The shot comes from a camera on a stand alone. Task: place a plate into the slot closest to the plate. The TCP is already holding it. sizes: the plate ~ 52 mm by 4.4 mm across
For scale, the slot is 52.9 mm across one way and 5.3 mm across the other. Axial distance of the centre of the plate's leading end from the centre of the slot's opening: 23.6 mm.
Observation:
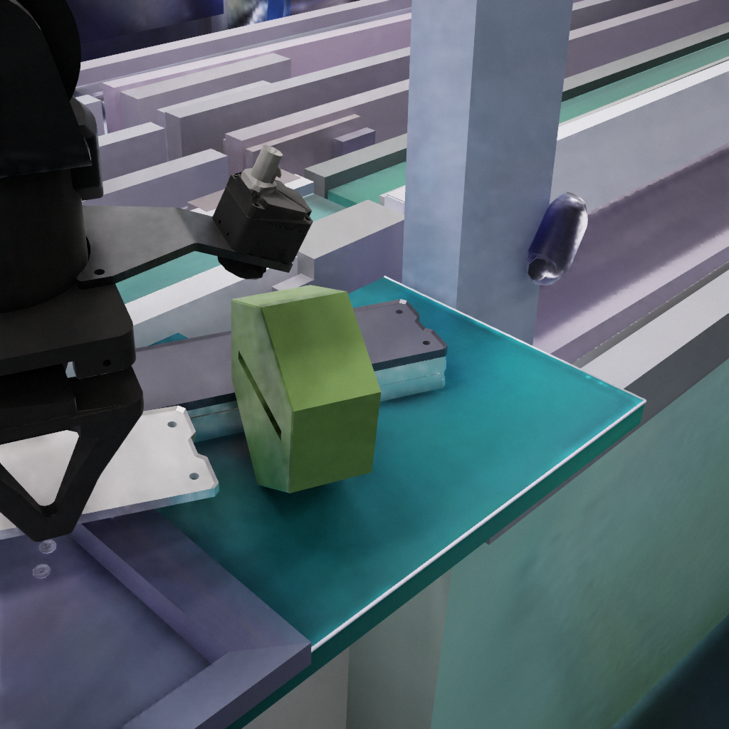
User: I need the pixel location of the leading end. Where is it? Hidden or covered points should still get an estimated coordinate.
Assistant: (201, 447)

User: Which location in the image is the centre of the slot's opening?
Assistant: (258, 393)

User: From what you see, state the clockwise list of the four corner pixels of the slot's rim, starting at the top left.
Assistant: (238, 349), (281, 431), (281, 441), (238, 359)

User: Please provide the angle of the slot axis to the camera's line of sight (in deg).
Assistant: 75

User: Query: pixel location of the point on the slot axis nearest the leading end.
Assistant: (201, 405)

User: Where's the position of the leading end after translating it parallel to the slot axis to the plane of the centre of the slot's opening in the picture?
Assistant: (256, 435)

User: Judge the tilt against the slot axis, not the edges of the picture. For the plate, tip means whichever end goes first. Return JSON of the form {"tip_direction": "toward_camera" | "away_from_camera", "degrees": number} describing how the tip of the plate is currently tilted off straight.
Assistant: {"tip_direction": "away_from_camera", "degrees": 3}

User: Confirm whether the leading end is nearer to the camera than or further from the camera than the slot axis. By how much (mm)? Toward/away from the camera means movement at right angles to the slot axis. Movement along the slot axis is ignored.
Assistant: 17.8 mm further

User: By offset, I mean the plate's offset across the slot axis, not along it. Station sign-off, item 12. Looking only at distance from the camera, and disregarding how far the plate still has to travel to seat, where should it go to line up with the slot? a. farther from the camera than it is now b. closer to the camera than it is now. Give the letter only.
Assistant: b

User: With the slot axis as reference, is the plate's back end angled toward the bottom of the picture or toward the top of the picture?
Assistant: up

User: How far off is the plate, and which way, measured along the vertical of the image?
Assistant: 16.5 mm toward the bottom

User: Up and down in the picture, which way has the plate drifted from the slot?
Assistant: Down

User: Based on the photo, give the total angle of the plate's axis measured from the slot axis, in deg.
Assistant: 4
